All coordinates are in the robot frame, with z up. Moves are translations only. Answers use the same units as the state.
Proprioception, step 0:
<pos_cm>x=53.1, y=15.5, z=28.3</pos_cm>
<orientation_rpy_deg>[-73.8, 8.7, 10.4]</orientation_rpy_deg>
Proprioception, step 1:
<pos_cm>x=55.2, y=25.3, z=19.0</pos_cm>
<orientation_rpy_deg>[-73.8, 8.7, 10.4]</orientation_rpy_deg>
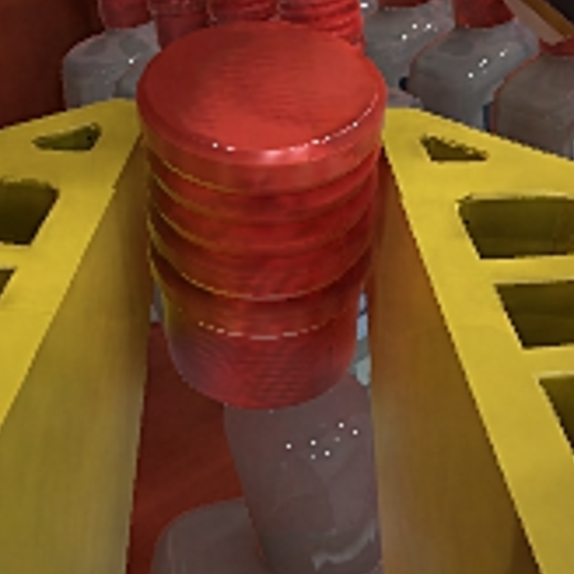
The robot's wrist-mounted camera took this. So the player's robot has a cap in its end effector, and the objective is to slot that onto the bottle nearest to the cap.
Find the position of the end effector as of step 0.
x=53.1, y=15.5, z=28.3
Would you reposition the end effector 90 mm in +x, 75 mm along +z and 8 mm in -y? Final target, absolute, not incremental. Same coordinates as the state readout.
x=64.2, y=24.5, z=26.5
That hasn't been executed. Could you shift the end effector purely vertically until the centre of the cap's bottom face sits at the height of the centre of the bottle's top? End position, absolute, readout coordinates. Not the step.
x=55.2, y=25.3, z=17.3
